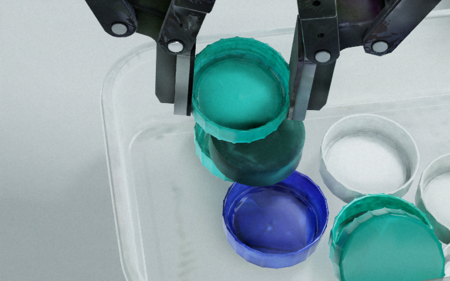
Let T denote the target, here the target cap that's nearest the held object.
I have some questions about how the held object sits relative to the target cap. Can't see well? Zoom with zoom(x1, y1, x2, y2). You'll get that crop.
zoom(170, 30, 390, 250)
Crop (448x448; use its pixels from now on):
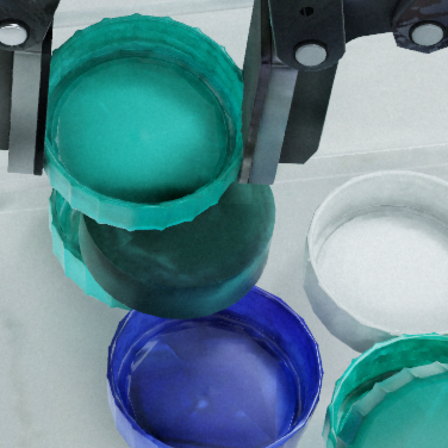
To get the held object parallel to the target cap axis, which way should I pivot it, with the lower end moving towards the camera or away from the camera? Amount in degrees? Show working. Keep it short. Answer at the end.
If it were straight, the held object would be seen about 37° from end-on
It's seen about 27° from end-on
Its back end leans 37 - 27 = 10° towards the camera, so its lower end points away from the camera
=> Towards, 10°
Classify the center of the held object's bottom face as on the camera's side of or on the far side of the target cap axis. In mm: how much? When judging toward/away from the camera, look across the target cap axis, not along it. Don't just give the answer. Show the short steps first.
Lower end at (138, 138), target cap at (178, 205)
Gap along the axis ≈ 13.3 mm
Pushed straight on, it lands at (134, 179)
Its miss has a component of 20.7 px away from the camera
Scale that way ≈ 4.21 px/mm
Offset = 20.7 / 4.21 = 4.9 mm
=> Far side, 4.9 mm
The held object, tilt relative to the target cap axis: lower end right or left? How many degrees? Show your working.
Lower end at (138, 138)
10 mm back along its center line: (142, 114)
If it were straight, that would be at (142, 105)
The difference has a component of 1.4 px right
At about 5.42 px/mm, that's 1.4 / 5.42 = 0.3 mm
Its back end leans asin(0.3 / 10) = 2° that way, so its lower end points left
=> Left, 2°
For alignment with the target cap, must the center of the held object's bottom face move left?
No
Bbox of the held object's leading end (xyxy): [34, 46, 243, 233]
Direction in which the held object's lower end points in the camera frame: [-0.06, 0.41, 0.91]
